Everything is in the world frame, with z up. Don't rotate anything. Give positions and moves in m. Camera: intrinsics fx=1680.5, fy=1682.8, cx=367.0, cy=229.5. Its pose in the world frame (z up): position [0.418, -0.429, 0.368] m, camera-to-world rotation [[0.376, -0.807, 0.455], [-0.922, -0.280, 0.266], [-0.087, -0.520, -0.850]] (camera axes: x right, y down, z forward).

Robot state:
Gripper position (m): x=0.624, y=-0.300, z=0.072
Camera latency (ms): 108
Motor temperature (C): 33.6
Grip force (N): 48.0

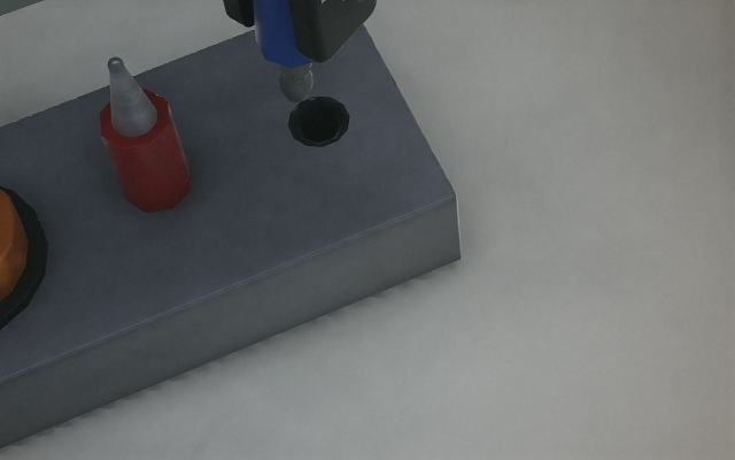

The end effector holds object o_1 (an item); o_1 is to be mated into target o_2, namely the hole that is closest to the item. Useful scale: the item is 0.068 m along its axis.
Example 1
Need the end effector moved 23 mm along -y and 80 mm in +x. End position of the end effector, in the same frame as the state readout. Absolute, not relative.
x=0.704, y=-0.323, z=0.072
